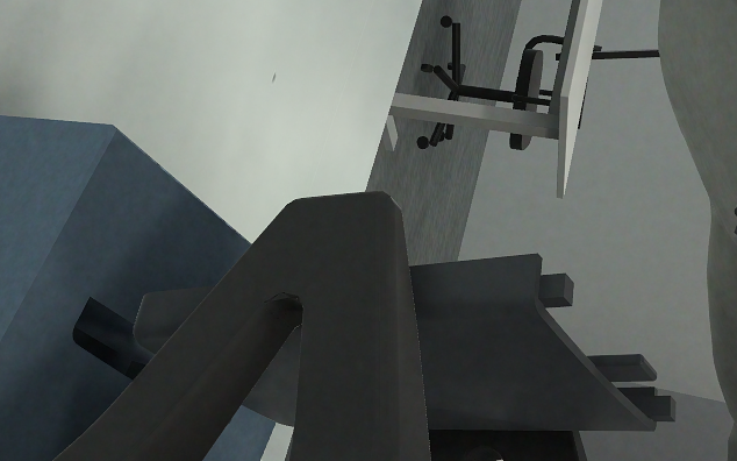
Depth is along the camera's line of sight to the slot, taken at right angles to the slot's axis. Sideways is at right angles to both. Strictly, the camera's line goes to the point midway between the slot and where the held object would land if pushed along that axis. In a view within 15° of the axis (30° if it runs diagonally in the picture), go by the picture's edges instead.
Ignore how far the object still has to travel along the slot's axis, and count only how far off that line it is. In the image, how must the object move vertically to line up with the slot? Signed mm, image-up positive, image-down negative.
-2 mm
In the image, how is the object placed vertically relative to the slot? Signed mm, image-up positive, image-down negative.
+2 mm
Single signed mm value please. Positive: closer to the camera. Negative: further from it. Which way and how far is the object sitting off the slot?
2
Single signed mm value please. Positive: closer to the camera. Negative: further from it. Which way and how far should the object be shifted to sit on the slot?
-2
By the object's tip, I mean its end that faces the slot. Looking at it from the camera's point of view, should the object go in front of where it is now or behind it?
behind
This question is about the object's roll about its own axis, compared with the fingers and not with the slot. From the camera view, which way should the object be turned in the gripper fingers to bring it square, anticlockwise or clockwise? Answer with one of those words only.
clockwise
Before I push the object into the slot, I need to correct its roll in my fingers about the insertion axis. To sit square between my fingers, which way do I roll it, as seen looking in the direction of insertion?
Clockwise
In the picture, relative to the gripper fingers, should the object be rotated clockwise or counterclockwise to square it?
It should be rotated clockwise.
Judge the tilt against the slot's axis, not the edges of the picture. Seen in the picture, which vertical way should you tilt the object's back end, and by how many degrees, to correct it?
Down, 13°
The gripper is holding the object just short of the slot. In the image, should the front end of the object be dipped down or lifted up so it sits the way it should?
up
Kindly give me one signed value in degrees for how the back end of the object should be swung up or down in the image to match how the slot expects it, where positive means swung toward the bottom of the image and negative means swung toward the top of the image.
+13°
